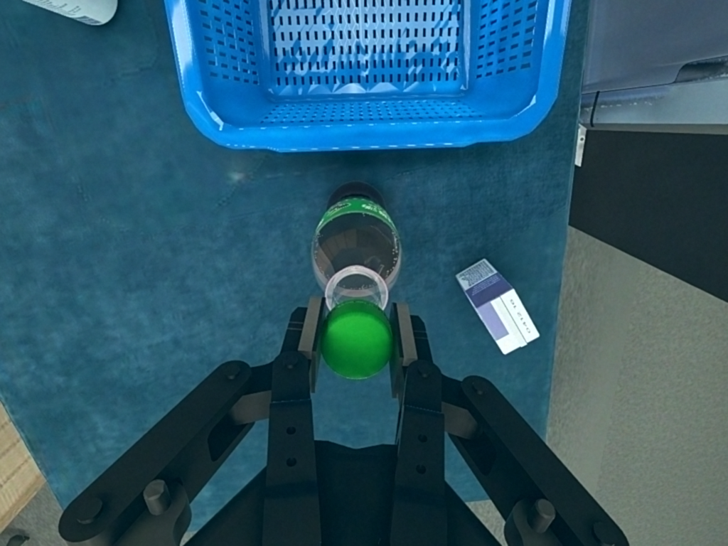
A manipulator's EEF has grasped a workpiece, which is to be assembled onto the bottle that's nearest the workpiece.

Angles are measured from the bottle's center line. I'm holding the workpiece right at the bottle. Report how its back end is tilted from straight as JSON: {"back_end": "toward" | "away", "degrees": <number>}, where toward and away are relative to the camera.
{"back_end": "toward", "degrees": 9}
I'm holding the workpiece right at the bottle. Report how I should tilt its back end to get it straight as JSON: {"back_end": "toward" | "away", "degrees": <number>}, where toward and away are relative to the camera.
{"back_end": "away", "degrees": 9}
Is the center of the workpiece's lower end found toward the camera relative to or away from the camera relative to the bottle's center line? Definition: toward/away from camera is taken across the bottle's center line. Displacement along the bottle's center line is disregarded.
away
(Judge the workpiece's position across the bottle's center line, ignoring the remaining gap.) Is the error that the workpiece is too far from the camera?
Yes
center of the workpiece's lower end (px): (356, 331)
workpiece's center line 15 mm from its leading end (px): (356, 345)
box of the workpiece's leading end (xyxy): [322, 298, 390, 363]
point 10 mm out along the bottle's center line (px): (356, 321)
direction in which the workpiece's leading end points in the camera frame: [-0.02, -0.23, 0.97]
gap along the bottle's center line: 16.3 mm
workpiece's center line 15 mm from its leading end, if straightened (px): (356, 350)
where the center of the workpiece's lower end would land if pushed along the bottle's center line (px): (356, 314)
